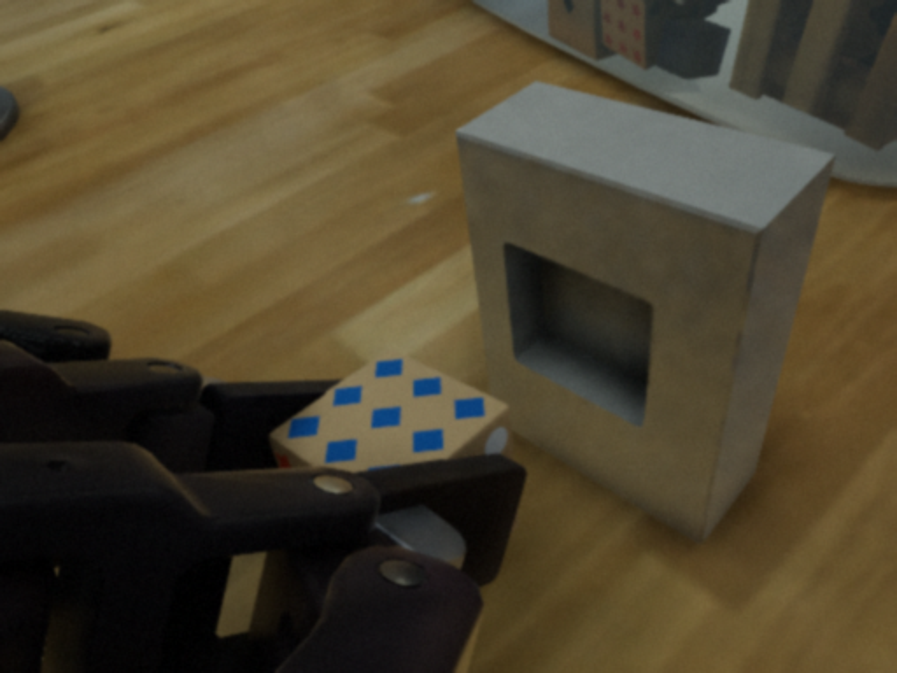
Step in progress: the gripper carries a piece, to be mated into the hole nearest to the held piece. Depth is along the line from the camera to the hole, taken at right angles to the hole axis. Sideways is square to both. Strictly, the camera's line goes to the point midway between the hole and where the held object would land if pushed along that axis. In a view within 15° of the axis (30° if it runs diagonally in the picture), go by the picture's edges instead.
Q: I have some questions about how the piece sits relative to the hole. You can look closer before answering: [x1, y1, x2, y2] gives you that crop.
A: [340, 120, 760, 540]
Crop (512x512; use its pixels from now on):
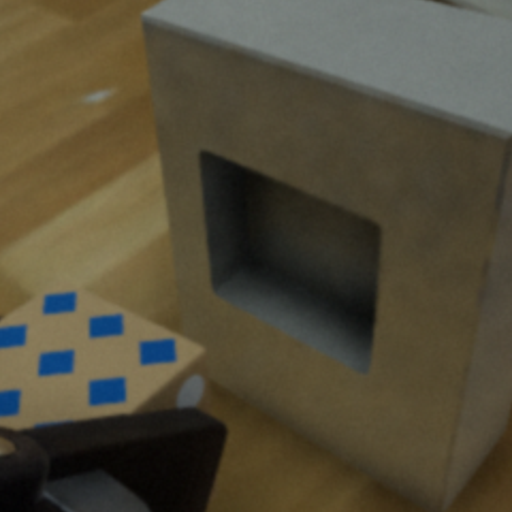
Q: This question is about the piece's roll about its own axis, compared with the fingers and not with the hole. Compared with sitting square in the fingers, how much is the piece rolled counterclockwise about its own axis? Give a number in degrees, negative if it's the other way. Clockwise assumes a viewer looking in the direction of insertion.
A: -1
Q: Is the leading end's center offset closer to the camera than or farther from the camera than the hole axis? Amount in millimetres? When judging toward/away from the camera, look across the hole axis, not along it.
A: 9.0 mm farther
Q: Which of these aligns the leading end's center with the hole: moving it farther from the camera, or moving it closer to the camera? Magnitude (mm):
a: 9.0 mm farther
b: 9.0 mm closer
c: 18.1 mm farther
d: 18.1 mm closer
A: b
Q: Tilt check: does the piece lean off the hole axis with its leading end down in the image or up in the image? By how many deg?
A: 4° down
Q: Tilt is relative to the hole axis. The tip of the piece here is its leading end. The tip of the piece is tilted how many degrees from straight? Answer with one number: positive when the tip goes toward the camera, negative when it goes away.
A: -5°
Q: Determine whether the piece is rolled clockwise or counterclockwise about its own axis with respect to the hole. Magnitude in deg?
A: 5° counterclockwise
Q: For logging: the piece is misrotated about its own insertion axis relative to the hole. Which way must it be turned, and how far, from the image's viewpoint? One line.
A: clockwise 5 degrees
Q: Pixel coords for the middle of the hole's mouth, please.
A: x=284, y=263
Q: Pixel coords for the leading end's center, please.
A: x=144, y=383
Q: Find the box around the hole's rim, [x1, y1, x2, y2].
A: [197, 146, 382, 378]
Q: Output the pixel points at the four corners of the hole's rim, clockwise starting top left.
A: x=197, y=146, x=382, y=223, x=370, y=378, x=212, y=293
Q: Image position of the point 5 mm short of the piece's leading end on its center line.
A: x=122, y=400
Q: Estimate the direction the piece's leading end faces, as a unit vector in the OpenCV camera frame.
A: [0.70, -0.47, 0.54]
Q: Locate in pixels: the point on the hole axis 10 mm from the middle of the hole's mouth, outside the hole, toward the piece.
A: x=247, y=298
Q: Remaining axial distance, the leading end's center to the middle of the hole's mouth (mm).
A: 28.9 mm
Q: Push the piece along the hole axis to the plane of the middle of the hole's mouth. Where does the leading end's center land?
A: x=257, y=279
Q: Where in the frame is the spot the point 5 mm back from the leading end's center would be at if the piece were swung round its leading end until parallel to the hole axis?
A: x=122, y=403
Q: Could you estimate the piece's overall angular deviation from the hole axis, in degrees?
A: 6
